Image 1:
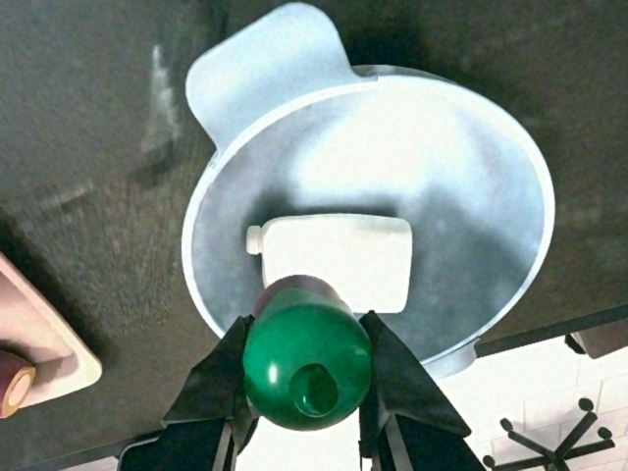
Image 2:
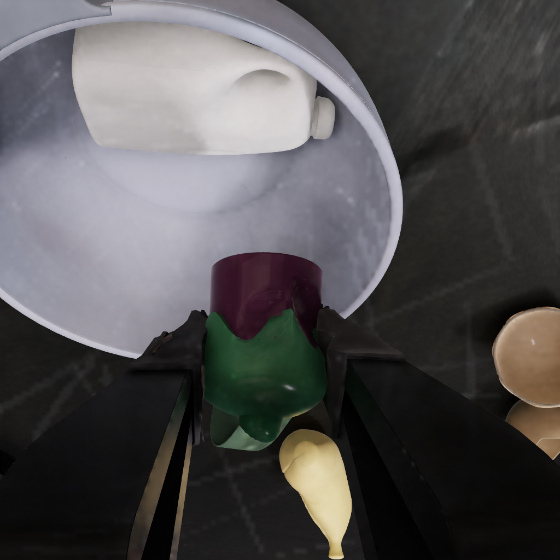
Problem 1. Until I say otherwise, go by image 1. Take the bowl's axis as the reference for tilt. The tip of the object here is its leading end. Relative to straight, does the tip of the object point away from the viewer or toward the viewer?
away

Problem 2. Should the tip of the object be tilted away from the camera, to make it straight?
No

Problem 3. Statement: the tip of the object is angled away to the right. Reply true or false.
false

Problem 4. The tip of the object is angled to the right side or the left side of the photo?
It is angled to the left side.

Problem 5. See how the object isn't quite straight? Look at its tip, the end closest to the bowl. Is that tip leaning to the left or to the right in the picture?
Left

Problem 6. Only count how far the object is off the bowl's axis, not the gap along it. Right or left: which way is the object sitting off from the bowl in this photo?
left

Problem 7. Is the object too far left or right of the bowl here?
left

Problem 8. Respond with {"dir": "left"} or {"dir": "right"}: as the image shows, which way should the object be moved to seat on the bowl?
{"dir": "right"}
